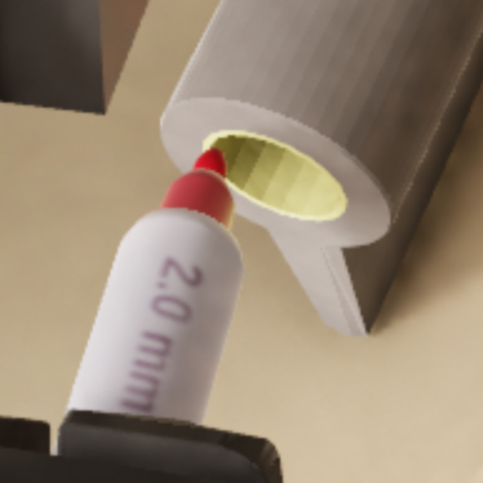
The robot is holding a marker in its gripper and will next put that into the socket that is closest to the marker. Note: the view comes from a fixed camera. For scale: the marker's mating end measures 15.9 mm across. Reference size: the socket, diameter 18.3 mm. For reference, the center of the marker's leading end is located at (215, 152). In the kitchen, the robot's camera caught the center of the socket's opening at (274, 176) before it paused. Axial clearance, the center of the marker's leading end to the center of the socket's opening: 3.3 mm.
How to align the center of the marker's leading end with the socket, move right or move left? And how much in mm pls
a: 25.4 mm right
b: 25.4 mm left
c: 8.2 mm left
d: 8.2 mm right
d
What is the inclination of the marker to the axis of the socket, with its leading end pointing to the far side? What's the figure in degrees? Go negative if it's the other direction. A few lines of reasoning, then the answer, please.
If it were straight, the marker would be seen about 65° from end-on
It's seen about 47° from end-on
Its rear end leans 65 - 47 = 18° to the near side, so its leading end points to the far side
Answer: 18
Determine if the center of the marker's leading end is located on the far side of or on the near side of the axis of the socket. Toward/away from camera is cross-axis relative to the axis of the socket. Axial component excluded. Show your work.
Leading end at (215, 152), socket at (274, 176)
Gap along the axis ≈ 3.3 mm
Pushed straight in, it lands at (225, 131)
Its miss has a component of 19.2 px to the near side
Scale that way ≈ 3.24 px/mm
Offset = 19.2 / 3.24 = 5.9 mm
Answer: near side
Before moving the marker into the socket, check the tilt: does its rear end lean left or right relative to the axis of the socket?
right
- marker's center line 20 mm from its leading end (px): (181, 264)
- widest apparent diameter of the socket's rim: 141 px
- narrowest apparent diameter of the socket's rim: 59 px
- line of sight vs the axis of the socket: 65°
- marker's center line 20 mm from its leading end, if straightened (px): (152, 280)
